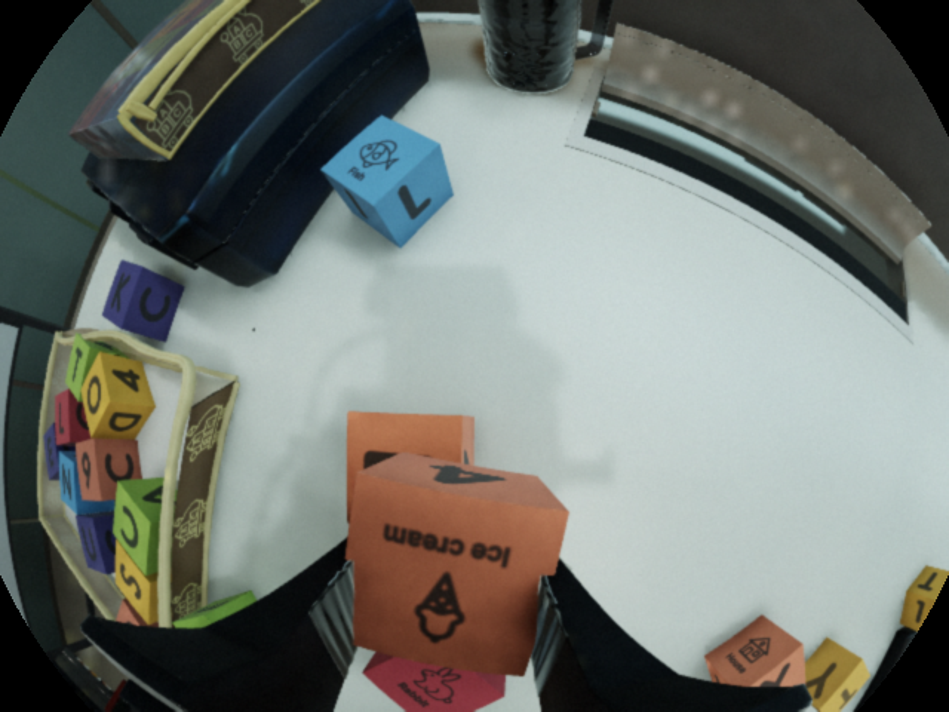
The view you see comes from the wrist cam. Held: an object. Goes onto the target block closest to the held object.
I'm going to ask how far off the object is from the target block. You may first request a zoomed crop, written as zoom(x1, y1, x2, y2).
zoom(330, 242, 800, 712)
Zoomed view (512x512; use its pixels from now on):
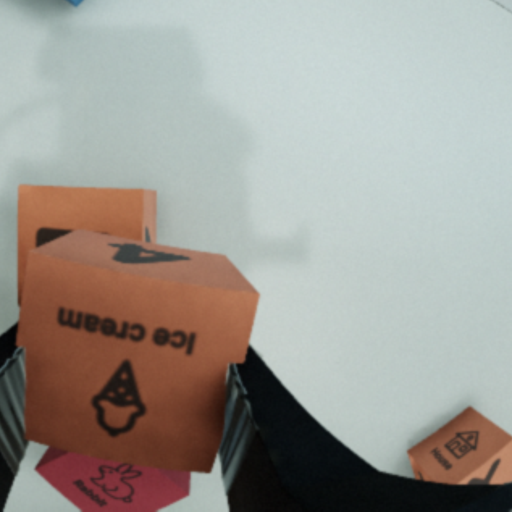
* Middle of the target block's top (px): (76, 252)
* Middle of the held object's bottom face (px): (138, 312)
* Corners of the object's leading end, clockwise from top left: (78, 228), (225, 254), (197, 385), (58, 359)
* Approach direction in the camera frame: [0.10, 0.18, 0.98]
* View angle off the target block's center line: 19 deg
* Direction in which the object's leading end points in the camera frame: [0.02, 0.16, 0.99]
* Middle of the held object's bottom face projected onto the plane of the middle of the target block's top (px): (143, 302)

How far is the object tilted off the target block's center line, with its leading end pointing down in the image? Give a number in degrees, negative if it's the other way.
-1

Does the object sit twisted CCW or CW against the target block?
It sits twisted 10° CW.

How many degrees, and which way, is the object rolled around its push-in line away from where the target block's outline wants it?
10° clockwise.

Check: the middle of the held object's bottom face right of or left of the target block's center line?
Right

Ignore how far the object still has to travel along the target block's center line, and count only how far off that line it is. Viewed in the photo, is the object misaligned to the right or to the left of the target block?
Right

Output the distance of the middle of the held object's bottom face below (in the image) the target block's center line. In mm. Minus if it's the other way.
+18

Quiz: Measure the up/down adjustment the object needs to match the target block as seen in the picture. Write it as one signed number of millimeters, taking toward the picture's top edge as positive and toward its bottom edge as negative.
+18 mm

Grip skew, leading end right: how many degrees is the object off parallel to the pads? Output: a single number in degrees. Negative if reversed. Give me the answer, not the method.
-1

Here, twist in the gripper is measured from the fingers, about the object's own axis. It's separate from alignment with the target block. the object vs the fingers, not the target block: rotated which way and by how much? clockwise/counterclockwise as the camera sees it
clockwise, 8°

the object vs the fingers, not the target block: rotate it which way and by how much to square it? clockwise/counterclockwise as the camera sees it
counterclockwise, 8°
